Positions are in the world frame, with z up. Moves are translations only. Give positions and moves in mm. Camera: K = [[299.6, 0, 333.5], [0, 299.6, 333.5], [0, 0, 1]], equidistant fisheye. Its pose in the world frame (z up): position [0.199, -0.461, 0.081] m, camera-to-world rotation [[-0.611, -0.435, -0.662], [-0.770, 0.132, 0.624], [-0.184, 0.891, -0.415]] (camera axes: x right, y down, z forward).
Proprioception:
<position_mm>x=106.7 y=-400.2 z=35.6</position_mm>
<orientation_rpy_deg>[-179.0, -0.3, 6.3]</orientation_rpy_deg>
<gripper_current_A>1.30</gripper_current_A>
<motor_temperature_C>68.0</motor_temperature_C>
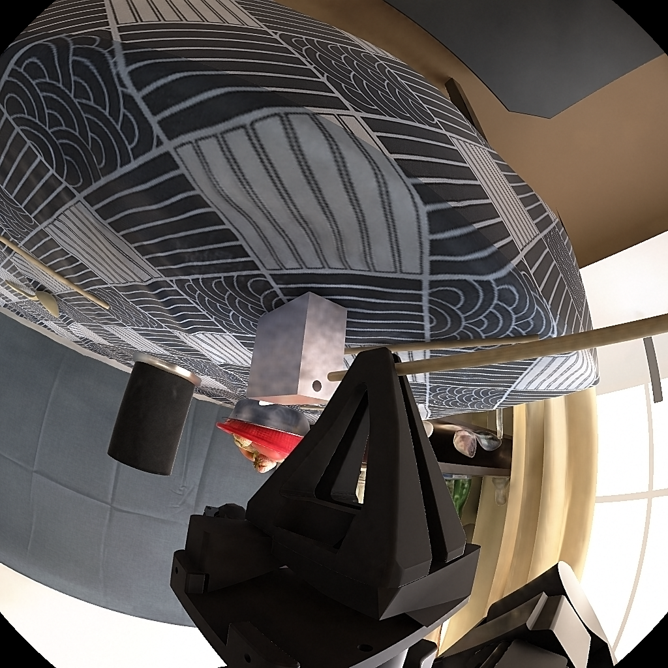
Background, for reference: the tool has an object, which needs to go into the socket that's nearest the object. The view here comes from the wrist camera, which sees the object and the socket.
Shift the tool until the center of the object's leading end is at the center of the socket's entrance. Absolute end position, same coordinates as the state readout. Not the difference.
x=105.9 y=-392.6 z=39.5
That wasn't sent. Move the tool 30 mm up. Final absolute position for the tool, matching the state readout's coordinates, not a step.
x=106.7 y=-400.2 z=65.6
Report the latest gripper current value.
1.30 A
